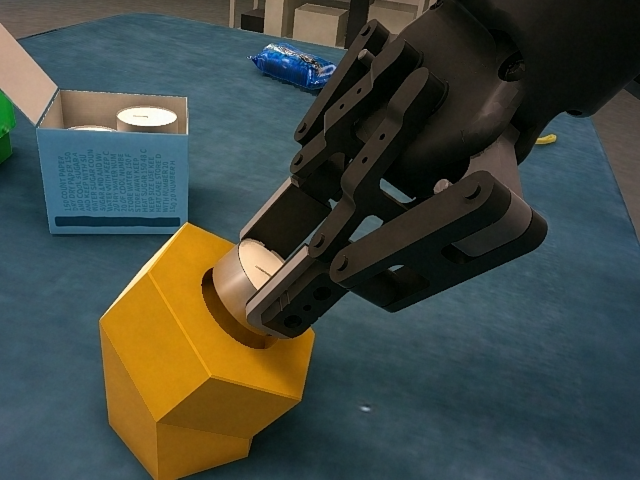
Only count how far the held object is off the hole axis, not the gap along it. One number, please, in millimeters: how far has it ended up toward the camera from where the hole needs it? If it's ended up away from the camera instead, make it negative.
-2.7 mm
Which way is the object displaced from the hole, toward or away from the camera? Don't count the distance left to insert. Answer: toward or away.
away
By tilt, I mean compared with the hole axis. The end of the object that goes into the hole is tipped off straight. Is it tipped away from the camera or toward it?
toward
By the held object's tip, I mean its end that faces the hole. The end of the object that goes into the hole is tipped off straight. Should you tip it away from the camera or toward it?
away
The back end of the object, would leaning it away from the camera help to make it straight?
No
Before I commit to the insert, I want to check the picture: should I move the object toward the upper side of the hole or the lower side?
Move it toward the lower side in the picture.
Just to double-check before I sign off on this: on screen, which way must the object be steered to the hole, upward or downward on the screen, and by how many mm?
Downward, 1.3 mm
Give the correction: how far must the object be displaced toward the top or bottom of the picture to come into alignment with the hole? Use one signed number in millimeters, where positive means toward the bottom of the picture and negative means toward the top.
+1.3 mm
